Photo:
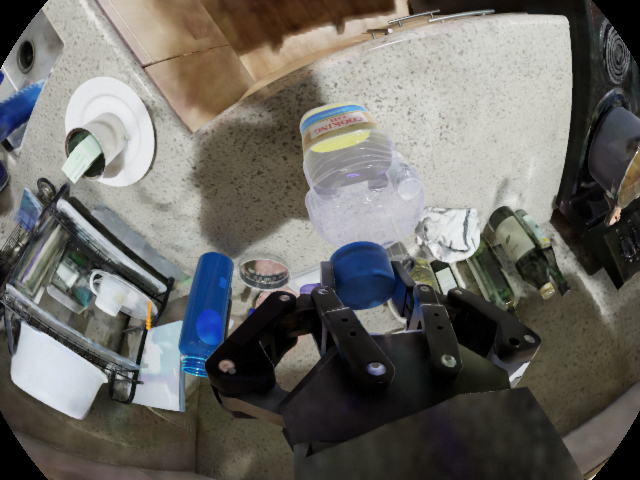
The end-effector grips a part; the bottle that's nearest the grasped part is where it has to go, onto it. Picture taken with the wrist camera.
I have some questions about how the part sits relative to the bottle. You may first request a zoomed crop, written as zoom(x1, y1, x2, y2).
zoom(250, 180, 450, 380)
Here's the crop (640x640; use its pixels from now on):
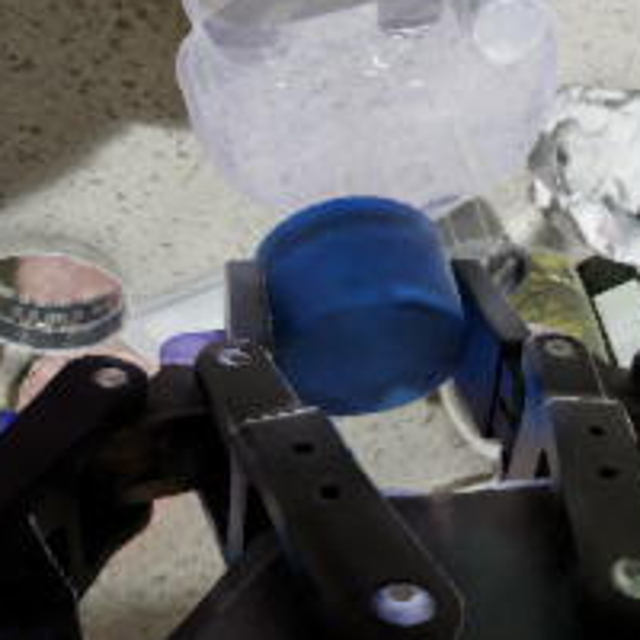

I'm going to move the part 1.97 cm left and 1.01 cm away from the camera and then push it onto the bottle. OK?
Not yet. That move goes the wrong way. Shift the part 1.97 cm right and 1.01 cm away from the camera. Then push it straight on.
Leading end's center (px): [347, 261]
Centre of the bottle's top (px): [433, 239]
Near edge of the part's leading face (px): [324, 197]
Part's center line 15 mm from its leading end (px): [357, 318]
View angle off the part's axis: 51 degrees
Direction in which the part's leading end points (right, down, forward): [-0.05, -0.71, 0.70]
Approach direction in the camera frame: [-0.07, -0.72, 0.69]
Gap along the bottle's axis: 0.70 cm
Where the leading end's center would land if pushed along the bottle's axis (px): [341, 236]
